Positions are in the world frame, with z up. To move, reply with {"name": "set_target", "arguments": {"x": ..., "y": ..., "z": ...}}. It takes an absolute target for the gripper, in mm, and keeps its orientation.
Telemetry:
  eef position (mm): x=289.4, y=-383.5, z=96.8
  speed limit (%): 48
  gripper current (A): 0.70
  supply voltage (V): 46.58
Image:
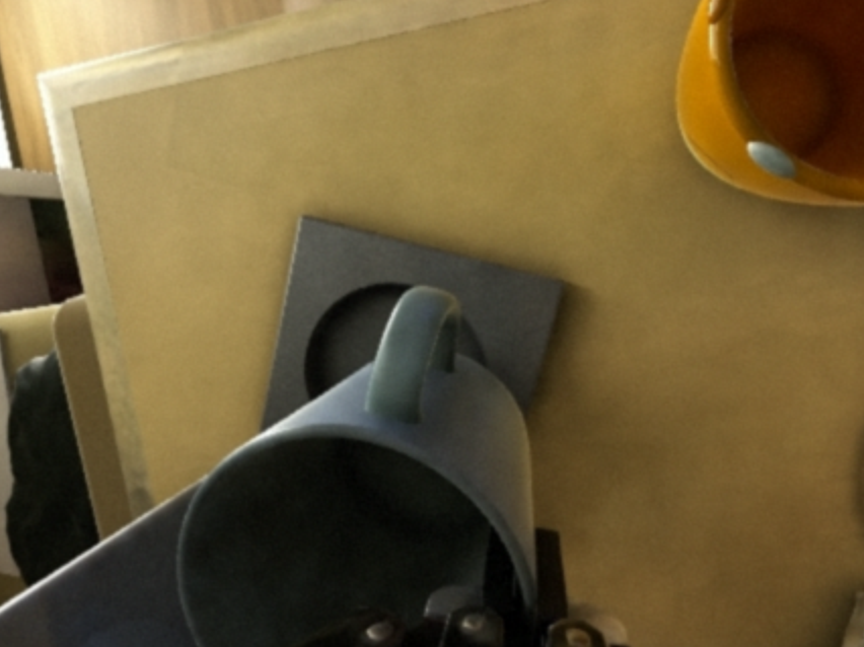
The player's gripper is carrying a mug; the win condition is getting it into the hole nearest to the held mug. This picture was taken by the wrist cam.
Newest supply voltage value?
46.58 V
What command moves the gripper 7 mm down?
{"name": "set_target", "arguments": {"x": 289.4, "y": -383.5, "z": 89.8}}
